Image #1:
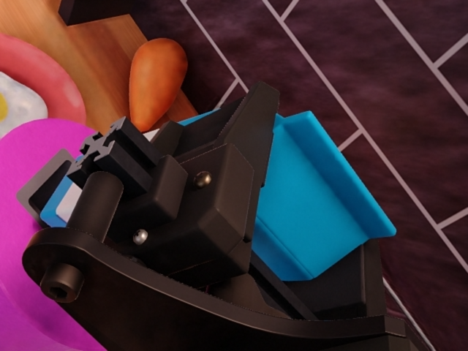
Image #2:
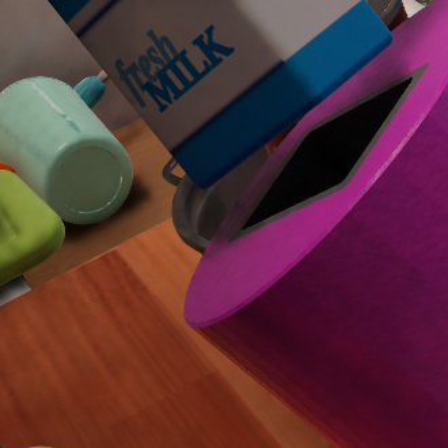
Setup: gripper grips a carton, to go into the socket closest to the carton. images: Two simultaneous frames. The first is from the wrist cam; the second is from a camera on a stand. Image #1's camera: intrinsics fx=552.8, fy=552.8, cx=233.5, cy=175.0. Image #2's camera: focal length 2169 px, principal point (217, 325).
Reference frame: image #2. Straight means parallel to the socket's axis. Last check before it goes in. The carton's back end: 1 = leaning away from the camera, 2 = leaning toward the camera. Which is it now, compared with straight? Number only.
1
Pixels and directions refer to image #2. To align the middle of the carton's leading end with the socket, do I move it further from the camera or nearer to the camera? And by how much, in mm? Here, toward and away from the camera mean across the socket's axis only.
1.6 mm nearer
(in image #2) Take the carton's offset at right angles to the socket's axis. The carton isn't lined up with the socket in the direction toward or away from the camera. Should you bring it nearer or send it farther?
Nearer
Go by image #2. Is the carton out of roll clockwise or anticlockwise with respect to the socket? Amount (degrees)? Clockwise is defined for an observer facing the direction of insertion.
12.7 deg anticlockwise
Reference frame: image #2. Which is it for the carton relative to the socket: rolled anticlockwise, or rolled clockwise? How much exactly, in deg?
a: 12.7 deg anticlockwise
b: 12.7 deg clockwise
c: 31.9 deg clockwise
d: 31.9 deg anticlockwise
a
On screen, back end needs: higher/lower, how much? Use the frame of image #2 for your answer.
Lower, 10.5°
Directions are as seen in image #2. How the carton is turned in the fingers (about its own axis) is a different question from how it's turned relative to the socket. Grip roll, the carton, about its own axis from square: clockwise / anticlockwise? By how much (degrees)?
1.0 deg anticlockwise
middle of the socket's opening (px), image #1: (90, 227)
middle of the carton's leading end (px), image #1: (105, 225)
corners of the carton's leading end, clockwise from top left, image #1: (77, 154), (162, 232), (133, 293), (35, 217)
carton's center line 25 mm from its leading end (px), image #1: (155, 216)
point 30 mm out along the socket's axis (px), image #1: (154, 198)
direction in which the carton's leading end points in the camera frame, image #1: [-0.76, 0.17, 0.63]
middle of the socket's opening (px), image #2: (324, 156)
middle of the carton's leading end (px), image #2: (297, 118)
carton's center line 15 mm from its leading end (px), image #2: (248, 57)
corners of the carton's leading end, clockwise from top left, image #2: (199, 196), (276, 132), (399, 37), (320, 103)
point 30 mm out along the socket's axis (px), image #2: (207, 54)
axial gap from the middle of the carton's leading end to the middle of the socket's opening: 8.5 mm
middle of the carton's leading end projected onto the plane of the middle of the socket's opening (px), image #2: (329, 147)
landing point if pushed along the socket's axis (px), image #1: (88, 233)
